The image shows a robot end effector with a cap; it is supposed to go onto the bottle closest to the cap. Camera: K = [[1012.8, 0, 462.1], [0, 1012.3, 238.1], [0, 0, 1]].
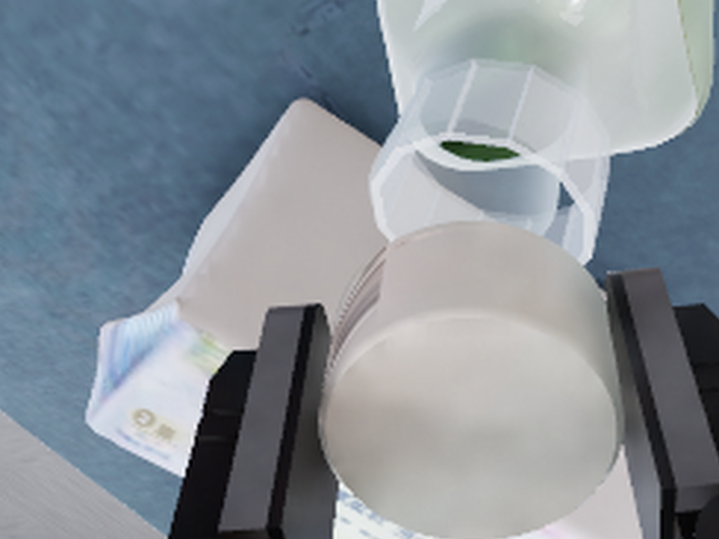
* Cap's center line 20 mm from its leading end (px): (470, 437)
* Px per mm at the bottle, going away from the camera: 4.7
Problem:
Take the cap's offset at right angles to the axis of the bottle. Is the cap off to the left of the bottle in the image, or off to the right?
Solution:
It's off to the right.
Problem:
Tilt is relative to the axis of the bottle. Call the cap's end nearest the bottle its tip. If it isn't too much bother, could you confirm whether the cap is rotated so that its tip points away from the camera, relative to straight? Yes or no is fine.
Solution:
Yes
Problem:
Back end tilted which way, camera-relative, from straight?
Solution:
Toward the camera.
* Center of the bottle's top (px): (480, 221)
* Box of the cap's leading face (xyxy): [334, 220, 610, 446]
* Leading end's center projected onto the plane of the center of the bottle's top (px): (494, 266)
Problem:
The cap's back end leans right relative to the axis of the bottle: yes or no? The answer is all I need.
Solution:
Yes
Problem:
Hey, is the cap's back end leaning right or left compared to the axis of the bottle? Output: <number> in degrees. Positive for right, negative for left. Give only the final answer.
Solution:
9
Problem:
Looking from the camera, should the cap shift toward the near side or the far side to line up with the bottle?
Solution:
Near side
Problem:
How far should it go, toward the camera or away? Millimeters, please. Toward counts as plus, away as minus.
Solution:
+9 mm
